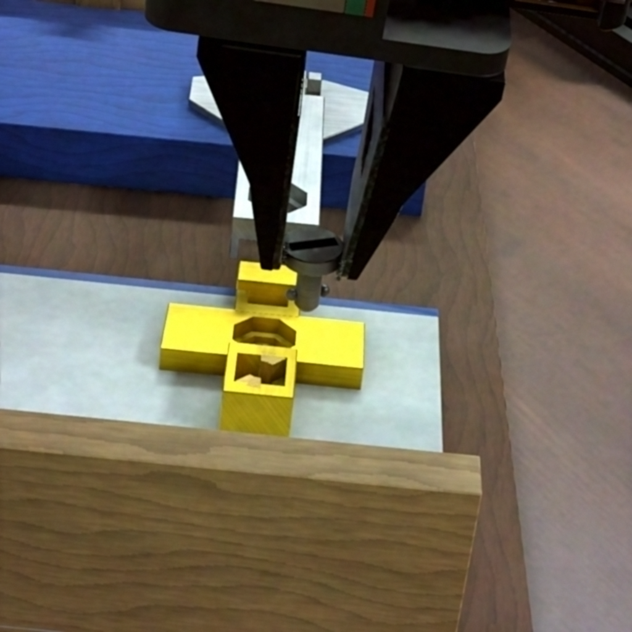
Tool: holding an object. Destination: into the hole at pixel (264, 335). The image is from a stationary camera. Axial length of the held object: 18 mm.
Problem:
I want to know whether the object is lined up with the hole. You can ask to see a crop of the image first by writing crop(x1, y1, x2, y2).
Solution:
crop(160, 210, 410, 460)
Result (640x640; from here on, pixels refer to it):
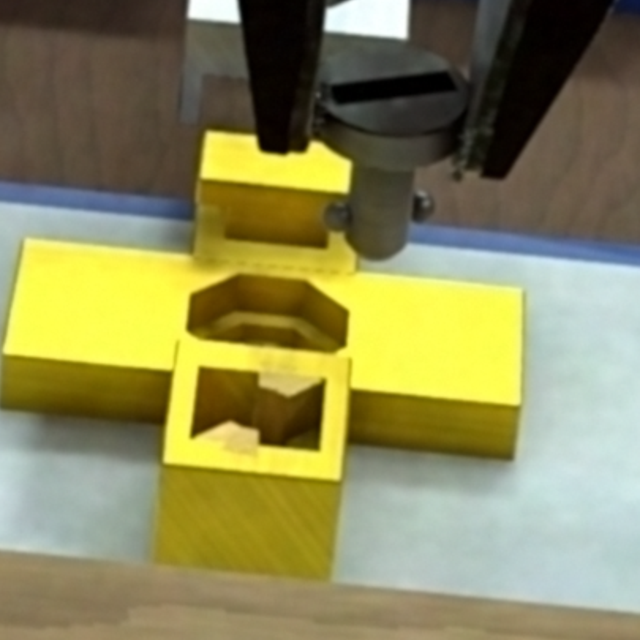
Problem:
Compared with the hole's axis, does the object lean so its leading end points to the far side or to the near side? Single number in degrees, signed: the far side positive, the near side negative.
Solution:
4
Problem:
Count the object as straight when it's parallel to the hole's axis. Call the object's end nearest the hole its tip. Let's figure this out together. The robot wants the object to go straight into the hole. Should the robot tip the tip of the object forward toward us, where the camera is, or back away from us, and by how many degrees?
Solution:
Forward toward us, 4 degrees.
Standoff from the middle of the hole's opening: 9.9 mm
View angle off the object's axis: 53°
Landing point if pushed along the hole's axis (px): x=364, y=339
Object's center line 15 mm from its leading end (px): x=388, y=117
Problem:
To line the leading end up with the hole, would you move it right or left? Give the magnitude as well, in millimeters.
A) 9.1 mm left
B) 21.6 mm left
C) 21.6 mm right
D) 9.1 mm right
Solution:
A
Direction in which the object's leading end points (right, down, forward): [-0.09, 0.79, 0.61]
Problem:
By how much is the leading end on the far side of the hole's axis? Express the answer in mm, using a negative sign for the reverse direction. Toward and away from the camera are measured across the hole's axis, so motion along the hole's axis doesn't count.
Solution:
-1.4
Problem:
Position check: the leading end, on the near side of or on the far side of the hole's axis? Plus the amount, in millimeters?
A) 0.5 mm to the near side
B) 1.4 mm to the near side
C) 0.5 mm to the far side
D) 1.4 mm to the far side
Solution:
B
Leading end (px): x=374, y=249
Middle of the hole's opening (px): x=267, y=320
